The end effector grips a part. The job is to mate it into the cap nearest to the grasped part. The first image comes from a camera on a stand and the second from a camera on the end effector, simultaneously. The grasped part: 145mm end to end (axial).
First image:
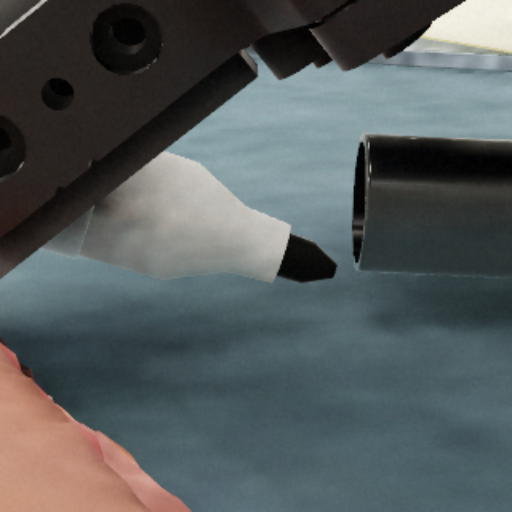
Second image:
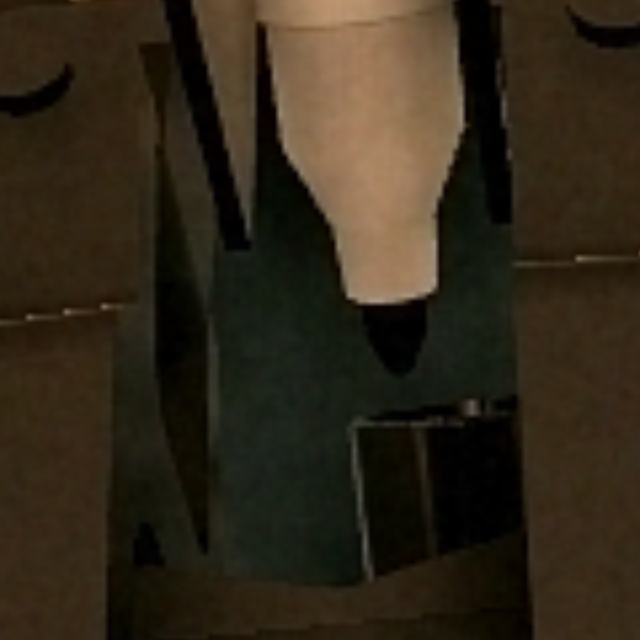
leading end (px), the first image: (334, 271)
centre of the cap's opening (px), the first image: (359, 202)
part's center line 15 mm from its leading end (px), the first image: (199, 227)
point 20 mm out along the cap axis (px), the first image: (171, 194)
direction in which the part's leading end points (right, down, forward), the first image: [0.94, 0.30, 0.14]
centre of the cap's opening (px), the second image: (458, 409)
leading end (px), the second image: (401, 371)
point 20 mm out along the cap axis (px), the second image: (421, 111)
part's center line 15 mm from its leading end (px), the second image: (376, 163)
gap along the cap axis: 2.5 mm
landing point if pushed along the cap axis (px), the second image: (405, 408)
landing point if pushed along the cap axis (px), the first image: (358, 272)
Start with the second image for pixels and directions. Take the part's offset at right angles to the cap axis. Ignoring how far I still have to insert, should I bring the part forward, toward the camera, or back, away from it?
I should bring it forward.
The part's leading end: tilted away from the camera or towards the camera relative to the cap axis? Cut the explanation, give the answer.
away
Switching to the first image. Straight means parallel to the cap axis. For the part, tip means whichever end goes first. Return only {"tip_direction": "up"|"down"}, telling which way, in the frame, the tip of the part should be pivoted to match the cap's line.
{"tip_direction": "up"}
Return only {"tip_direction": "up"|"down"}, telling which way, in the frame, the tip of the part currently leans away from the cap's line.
{"tip_direction": "down"}
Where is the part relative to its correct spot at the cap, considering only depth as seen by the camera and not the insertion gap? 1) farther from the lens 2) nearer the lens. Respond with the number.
2
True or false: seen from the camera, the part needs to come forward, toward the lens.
False
